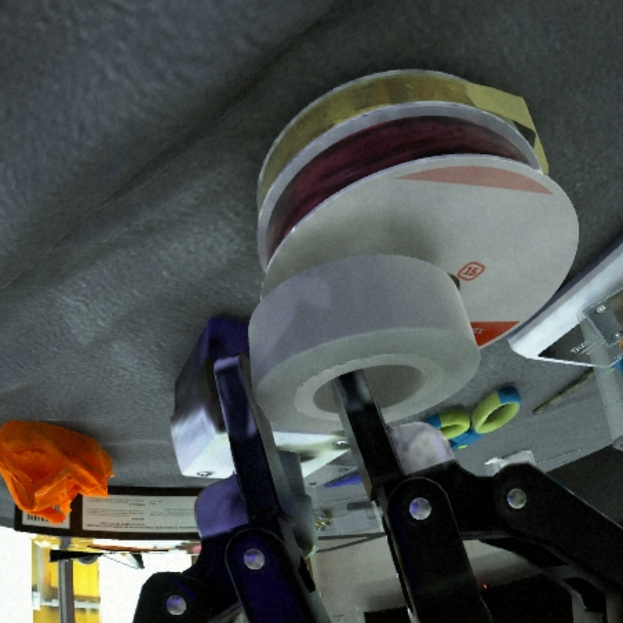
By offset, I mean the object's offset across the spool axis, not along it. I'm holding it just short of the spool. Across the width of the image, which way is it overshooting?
To the left.
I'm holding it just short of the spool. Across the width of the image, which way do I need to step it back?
To the right.
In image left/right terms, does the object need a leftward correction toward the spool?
No
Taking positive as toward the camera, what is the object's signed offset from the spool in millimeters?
+15.6 mm
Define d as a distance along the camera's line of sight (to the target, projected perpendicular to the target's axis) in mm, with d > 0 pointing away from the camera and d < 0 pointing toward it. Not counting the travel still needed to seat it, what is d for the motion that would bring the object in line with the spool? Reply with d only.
15.6
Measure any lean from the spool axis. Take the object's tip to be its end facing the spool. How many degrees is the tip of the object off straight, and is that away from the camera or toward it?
2°, toward the camera
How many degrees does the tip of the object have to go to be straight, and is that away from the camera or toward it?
2°, away from the camera
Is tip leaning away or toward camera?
toward
